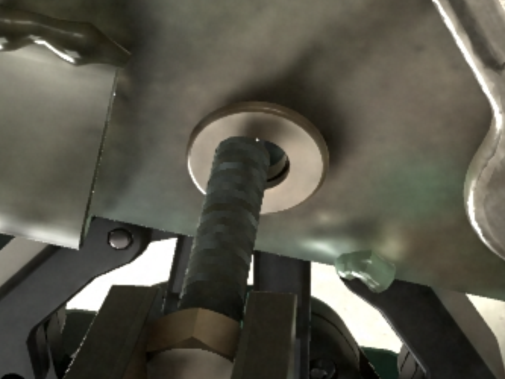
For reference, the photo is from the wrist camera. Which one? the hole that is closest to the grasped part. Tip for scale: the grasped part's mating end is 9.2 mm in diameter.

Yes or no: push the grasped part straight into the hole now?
No. Tilt the grasped part's rear end 3 deg right, pivoting on its leading end. Shift the grasped part 2 mm right and 3 mm away from the camera. Then push it straight in.
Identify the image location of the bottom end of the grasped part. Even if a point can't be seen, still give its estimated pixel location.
(243, 154)
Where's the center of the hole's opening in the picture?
(256, 164)
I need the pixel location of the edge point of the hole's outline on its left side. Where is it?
(223, 160)
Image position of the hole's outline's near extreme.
(260, 138)
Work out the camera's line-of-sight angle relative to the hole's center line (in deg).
40 deg
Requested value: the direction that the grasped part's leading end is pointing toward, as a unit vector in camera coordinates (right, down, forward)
[0.07, -0.61, 0.79]
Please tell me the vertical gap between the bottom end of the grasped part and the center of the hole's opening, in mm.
1 mm
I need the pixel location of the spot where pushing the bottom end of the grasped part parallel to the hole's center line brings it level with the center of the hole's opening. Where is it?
(243, 148)
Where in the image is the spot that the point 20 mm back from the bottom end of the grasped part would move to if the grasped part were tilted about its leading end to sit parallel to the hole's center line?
(231, 239)
